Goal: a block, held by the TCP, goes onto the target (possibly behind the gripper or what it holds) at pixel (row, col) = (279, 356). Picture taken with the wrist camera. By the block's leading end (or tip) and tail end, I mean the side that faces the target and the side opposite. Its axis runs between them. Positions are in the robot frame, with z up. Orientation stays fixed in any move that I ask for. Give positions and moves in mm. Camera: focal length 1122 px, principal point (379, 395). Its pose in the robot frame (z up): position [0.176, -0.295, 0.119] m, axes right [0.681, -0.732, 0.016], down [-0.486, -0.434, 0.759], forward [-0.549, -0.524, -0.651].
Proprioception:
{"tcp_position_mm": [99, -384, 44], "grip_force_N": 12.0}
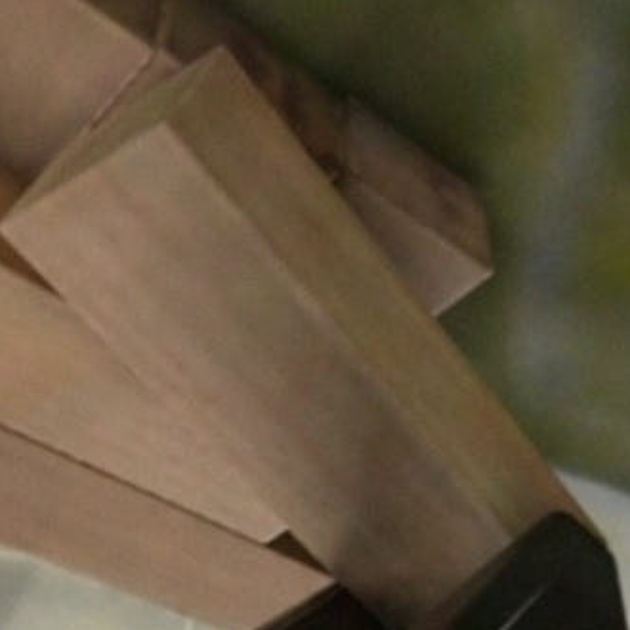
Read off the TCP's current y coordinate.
-384 mm
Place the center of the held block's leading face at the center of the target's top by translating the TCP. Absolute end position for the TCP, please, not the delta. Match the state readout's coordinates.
[97, -385, 28]
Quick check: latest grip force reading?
12.0 N
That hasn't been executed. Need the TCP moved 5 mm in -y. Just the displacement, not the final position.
[0, -5, 0]
